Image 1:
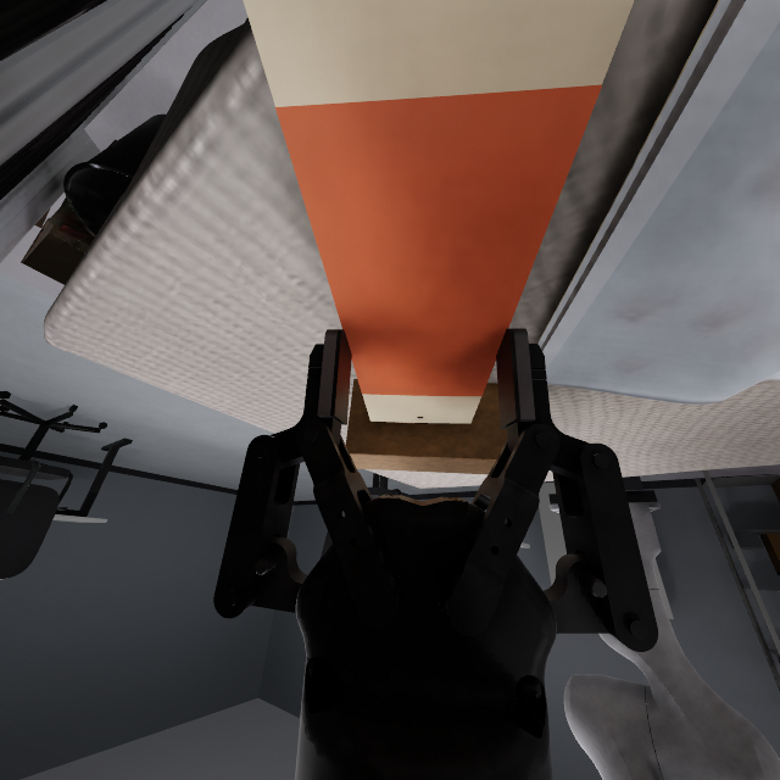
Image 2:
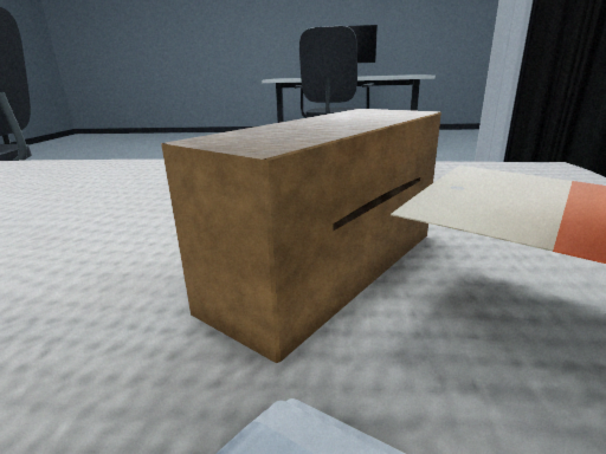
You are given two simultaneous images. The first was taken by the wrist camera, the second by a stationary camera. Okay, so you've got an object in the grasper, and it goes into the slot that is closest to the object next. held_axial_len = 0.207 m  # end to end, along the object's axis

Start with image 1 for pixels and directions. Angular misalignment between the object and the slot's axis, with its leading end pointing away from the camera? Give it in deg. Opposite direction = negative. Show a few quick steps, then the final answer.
If it were straight, the object would be seen about 22° from end-on
It's seen about 24° from end-on
Its rear end leans 24 - 22 = 2° farther from the camera, so its leading end points closer to the camera
Answer: -2

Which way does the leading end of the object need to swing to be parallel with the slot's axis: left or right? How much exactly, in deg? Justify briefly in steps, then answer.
Leading end at (419, 422)
50 mm back along its center line: (421, 384)
If it were straight, that would be at (424, 387)
The difference has a component of 3.4 px left
At about 1.87 px/mm, that's 3.4 / 1.87 = 1.8 mm
Its rear end leans asin(1.8 / 50) = 2° that way, so its leading end points right
Answer: 2° left

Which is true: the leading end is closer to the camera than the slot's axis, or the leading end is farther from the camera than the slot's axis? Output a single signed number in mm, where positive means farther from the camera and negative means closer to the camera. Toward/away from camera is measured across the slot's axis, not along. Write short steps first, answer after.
Image 1: leading end at (419, 422), slot at (419, 421)
Image 2: leading end at (431, 184), slot at (384, 197)
Let g be the gap along the axis, d the offset away from image 1's camera, and s the offset to the right in image 1
s ≈ 0.1 mm
In image 1 it looks -0.5 mm out along the axis: 0.38 g + 0.93 d = -0.5
In image 2 it looks 14.9 mm out along the axis: 0.91 g + 0.1 d - 0.41 s = 14.9
Solving: g = 17.3 mm, d = -7.6 mm
Answer: -7.6
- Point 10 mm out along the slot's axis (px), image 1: (420, 416)
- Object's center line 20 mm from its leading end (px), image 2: (494, 196)
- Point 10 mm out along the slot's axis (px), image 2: (409, 202)
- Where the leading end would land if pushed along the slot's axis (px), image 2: (386, 177)
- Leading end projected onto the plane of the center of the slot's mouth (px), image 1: (418, 431)

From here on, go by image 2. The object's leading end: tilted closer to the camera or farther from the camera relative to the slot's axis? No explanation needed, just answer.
Closer

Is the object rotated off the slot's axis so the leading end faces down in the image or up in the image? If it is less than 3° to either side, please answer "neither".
neither
